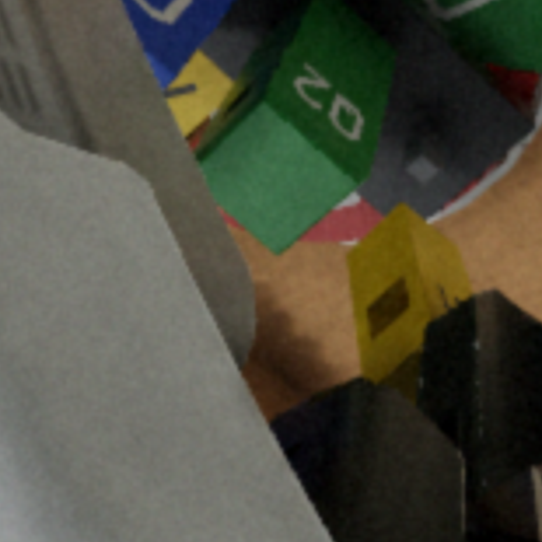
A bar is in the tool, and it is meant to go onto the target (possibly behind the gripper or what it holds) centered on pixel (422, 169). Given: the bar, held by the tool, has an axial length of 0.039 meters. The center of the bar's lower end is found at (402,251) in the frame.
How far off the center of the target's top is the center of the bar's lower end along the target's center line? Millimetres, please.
35.7 mm
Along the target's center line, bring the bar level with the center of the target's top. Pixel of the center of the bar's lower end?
(415,158)
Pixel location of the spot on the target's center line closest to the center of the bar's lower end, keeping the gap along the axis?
(410,263)
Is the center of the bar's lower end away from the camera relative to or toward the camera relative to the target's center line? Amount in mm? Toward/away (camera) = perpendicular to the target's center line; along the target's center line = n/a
Toward, 2.3 mm
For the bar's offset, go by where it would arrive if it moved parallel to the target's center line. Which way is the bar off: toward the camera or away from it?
Toward the camera, 2.3 mm.
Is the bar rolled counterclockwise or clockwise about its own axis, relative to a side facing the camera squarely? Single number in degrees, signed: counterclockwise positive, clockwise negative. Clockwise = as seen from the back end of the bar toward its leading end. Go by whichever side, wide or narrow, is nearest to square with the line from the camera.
34.6
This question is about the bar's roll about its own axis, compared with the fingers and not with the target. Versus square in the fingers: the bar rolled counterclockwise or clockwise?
Counterclockwise
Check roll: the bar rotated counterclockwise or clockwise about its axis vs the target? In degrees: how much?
0.0°
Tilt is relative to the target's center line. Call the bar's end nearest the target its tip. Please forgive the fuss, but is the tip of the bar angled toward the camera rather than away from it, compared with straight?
No
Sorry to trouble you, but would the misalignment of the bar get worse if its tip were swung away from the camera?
Yes
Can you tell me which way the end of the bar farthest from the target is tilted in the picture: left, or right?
Right
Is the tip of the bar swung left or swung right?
It's swung left.
